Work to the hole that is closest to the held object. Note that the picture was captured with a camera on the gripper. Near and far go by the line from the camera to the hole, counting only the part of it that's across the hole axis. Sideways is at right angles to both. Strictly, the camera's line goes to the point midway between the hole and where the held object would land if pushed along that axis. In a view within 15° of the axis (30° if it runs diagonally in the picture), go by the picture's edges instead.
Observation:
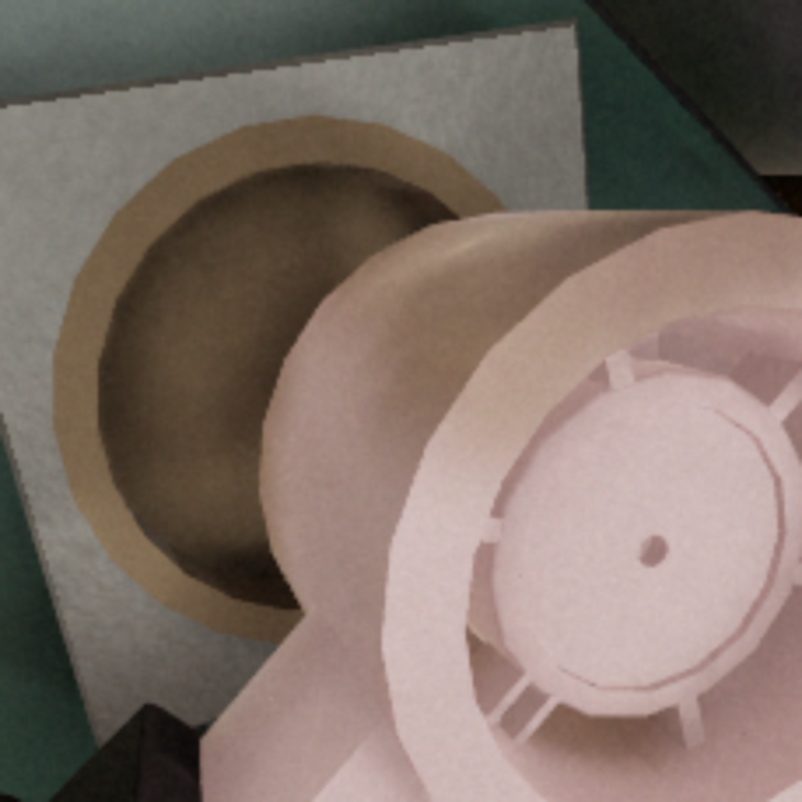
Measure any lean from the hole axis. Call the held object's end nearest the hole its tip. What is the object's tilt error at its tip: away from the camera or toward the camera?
The tip is off by 3° away from the camera.

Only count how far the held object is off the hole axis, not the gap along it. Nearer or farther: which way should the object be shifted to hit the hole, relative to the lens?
Nearer

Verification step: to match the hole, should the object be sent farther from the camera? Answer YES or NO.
NO
